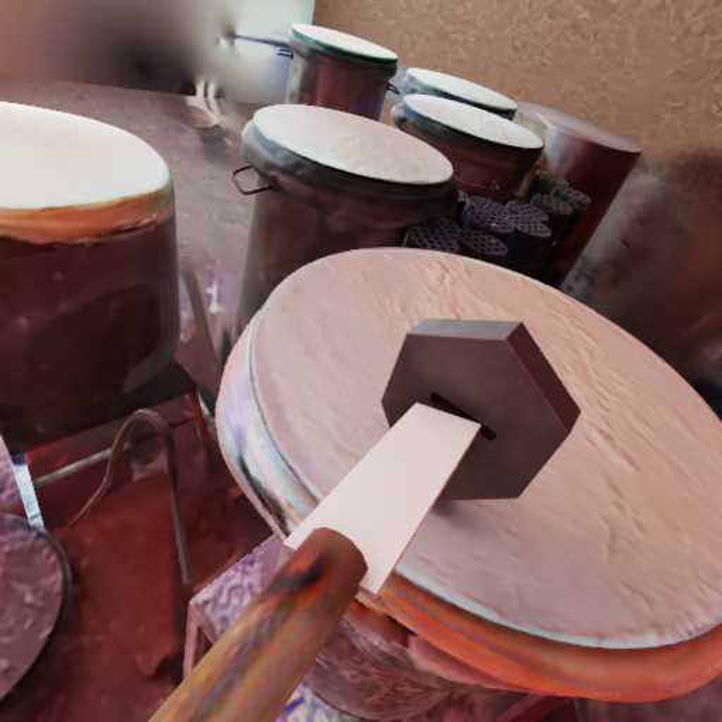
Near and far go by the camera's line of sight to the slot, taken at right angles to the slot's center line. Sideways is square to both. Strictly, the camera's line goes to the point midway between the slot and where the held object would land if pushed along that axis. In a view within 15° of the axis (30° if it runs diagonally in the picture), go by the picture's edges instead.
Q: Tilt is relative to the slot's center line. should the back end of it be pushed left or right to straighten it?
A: left

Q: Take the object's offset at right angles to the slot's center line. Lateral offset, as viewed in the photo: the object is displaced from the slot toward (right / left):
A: Left

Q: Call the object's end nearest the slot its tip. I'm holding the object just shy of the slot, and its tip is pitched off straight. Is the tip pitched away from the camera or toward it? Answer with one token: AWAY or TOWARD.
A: AWAY

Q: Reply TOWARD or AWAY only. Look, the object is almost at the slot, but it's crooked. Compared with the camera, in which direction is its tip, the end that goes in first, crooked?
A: AWAY

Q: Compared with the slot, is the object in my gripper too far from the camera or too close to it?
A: It's too close to the camera.

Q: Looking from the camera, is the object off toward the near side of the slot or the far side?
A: Near side

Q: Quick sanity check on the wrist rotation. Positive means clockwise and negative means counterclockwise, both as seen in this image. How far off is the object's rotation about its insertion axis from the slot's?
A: -15°

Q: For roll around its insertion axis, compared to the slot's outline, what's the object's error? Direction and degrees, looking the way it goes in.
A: Counterclockwise 15°

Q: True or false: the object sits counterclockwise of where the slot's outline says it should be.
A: True.
